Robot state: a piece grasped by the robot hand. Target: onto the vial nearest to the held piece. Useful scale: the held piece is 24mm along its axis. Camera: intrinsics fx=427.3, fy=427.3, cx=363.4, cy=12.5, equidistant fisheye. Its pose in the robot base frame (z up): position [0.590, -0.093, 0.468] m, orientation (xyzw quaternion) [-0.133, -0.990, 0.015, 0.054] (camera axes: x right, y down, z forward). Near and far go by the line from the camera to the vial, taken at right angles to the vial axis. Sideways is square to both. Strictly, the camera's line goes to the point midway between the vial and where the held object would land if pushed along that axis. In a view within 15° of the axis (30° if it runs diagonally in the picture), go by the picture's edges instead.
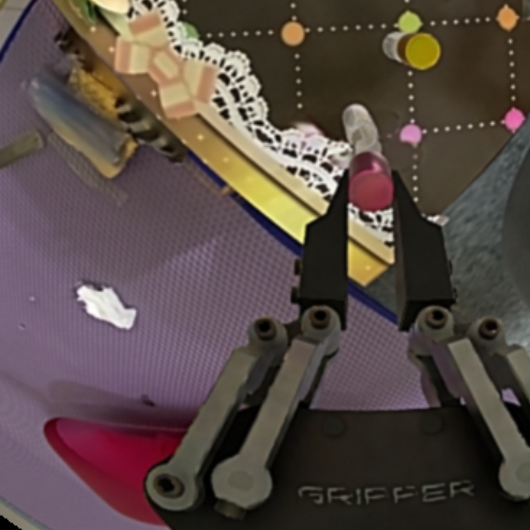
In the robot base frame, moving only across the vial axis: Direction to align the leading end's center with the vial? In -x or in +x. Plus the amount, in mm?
3 mm -x

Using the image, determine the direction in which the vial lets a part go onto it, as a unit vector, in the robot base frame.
[0.00, 0.00, -1.00]

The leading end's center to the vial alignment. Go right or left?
Right

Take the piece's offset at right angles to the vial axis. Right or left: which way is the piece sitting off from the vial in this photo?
left

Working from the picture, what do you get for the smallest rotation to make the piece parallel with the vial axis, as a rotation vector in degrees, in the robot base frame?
[-1, -4, 0]

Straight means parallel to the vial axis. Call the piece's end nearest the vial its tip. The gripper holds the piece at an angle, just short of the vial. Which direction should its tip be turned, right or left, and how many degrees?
Left, 4 degrees

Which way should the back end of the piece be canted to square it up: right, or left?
It should be canted right.

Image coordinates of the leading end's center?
(368, 170)

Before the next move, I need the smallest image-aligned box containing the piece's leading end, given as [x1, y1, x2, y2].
[347, 150, 389, 189]

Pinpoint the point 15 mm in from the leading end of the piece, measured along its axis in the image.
(369, 183)

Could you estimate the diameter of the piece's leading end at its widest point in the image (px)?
42

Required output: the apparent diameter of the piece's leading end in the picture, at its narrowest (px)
39

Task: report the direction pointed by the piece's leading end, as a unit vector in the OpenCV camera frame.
[-0.03, 0.03, 1.00]

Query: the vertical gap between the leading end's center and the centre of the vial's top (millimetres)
30

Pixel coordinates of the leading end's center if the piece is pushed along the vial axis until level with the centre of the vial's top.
(361, 150)
